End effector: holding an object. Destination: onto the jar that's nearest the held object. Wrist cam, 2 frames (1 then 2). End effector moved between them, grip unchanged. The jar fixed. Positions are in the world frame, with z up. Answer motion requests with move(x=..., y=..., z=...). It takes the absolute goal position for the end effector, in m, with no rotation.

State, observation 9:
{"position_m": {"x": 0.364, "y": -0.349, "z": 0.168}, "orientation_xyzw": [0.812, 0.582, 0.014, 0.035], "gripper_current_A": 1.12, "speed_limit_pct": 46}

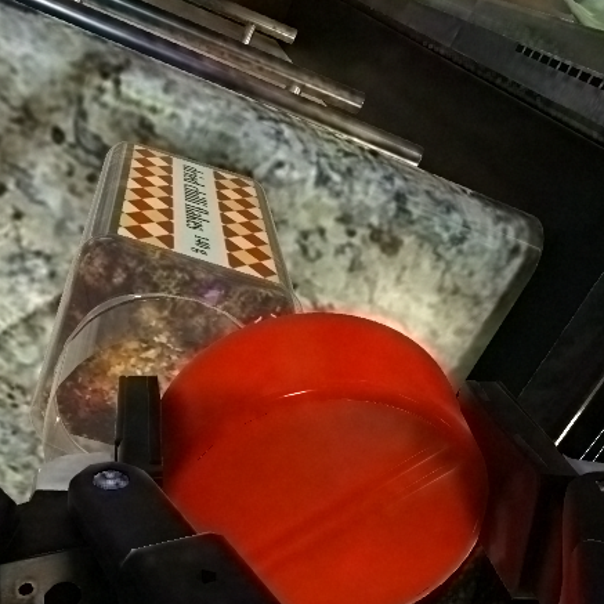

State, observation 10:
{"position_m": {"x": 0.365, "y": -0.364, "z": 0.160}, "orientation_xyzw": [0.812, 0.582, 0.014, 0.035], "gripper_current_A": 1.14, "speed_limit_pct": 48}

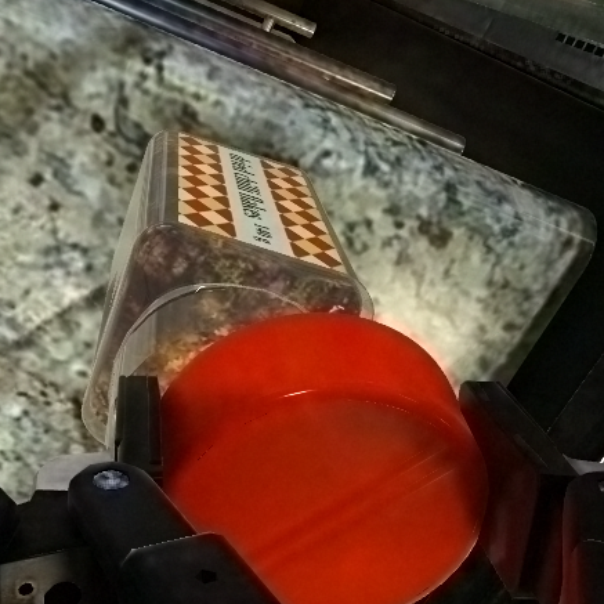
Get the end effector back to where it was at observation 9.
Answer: move(x=0.364, y=-0.349, z=0.168)

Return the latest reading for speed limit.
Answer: 48%

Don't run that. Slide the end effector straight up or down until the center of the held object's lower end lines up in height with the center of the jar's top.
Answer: move(x=0.365, y=-0.364, z=0.149)
